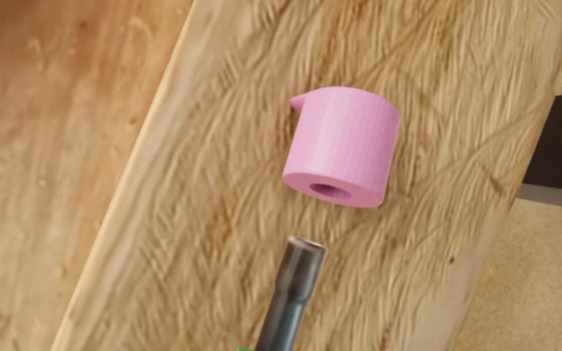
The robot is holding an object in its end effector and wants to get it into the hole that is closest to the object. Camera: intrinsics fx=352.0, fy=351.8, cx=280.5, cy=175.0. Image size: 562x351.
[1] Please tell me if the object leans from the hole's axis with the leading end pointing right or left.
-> Right
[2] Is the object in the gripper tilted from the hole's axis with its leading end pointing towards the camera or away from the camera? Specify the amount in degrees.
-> 10° towards
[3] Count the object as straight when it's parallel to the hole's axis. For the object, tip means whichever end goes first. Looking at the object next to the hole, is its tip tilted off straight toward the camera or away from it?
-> Its tip is tilted off toward the camera.
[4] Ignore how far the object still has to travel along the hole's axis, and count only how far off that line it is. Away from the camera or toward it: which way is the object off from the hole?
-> away
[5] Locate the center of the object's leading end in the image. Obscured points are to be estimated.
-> [308, 241]
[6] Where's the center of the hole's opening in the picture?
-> [330, 191]
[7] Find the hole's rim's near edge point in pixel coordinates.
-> [332, 186]
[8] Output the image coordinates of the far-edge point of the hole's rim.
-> [329, 196]
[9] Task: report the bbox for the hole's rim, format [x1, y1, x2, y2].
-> [309, 183, 353, 199]
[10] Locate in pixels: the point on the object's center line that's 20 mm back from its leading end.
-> [291, 296]
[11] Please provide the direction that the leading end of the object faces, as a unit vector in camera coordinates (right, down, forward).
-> [0.32, -0.94, 0.08]
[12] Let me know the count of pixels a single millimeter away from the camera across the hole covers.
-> 0.7
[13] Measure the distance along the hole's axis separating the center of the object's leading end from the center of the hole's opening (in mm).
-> 17.7
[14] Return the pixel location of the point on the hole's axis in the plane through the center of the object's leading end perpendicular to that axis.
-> [317, 241]
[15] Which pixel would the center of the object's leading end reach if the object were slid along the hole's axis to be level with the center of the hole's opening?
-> [321, 194]
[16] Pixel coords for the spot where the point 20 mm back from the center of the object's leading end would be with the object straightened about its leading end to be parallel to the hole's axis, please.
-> [293, 298]
